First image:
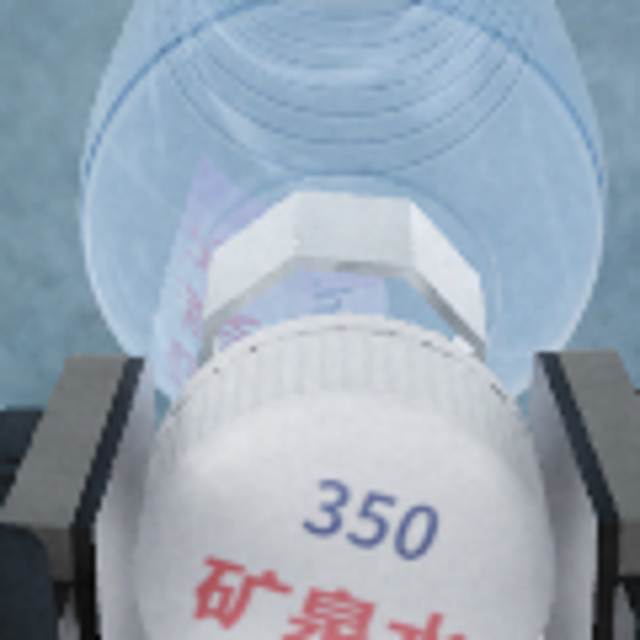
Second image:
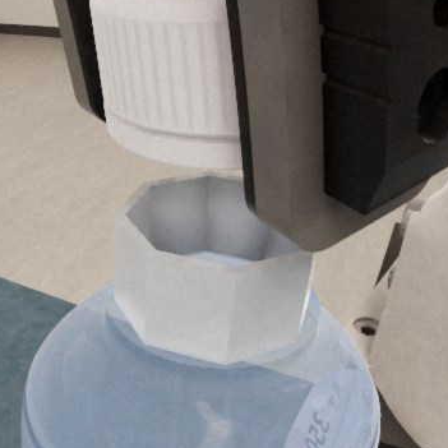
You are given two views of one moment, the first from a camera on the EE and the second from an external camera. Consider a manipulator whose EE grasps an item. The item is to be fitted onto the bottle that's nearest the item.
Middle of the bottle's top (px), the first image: (339, 384)
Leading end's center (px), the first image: (343, 491)
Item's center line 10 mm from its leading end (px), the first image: (344, 548)
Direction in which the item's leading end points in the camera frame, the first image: [0.02, -0.17, 0.99]
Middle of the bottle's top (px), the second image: (221, 214)
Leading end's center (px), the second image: (241, 109)
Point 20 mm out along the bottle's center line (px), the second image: (231, 62)
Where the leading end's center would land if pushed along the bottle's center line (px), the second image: (233, 209)
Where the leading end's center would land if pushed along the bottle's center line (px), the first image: (344, 405)

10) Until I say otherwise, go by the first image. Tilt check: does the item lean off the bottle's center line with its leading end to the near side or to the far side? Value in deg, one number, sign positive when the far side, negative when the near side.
8

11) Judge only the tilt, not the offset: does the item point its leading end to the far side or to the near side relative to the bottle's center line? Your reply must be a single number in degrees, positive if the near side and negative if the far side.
-8

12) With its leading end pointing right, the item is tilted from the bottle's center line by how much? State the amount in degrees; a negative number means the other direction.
-1

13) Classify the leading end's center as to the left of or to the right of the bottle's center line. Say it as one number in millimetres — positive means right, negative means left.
0.5

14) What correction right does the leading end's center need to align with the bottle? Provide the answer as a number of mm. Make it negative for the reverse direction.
-0.5

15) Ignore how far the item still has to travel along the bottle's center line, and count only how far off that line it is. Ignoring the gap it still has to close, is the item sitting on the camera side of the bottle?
No

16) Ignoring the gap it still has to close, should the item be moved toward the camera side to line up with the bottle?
Yes

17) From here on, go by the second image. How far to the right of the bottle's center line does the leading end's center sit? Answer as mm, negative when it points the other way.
1.5

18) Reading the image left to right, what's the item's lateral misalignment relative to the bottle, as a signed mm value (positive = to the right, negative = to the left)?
+1.5 mm
